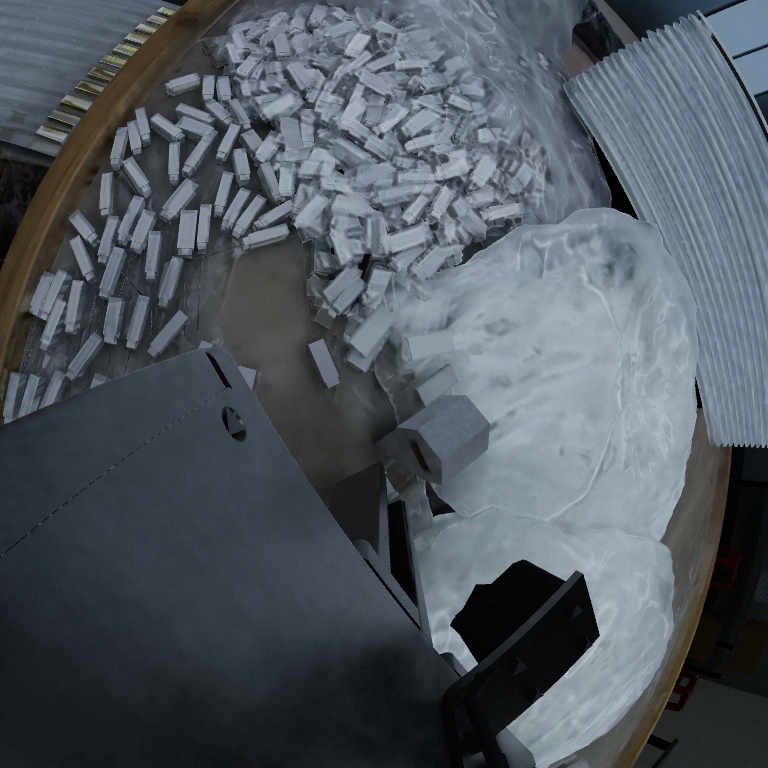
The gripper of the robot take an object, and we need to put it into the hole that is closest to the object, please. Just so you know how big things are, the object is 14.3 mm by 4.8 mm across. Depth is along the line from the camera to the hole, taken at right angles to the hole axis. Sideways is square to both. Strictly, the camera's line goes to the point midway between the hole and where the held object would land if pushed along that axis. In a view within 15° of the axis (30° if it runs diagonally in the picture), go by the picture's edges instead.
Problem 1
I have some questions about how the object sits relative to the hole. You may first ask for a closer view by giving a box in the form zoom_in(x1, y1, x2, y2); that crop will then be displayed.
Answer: zoom_in(340, 410, 440, 510)
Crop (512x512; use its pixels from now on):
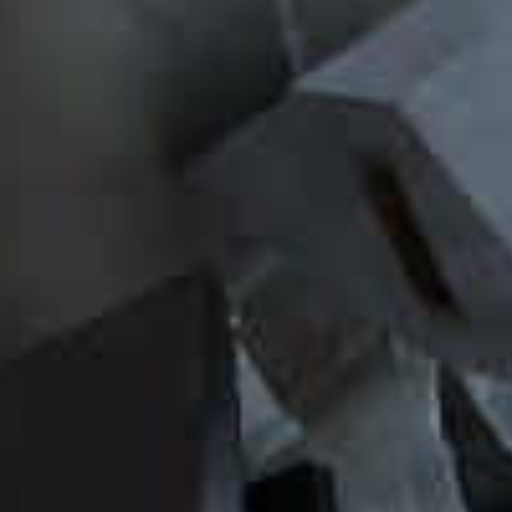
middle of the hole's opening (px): [405, 236]
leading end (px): [256, 367]
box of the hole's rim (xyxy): [362, 164, 457, 312]
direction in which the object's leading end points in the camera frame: [0.78, -0.51, 0.37]
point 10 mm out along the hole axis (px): [324, 294]
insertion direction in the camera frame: [0.78, -0.45, 0.43]
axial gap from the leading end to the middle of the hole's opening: 18.8 mm
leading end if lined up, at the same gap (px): [250, 346]
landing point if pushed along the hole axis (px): [410, 257]
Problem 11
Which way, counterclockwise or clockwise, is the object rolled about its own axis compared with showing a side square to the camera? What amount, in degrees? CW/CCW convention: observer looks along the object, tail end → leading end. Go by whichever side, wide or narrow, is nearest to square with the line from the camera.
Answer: 26° clockwise
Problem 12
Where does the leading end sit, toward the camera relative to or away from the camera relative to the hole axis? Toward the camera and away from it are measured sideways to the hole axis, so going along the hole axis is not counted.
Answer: away
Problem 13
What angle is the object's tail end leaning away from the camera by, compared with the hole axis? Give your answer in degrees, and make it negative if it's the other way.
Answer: 4
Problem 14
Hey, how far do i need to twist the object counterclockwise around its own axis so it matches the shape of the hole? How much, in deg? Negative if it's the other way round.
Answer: -1
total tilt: 5°
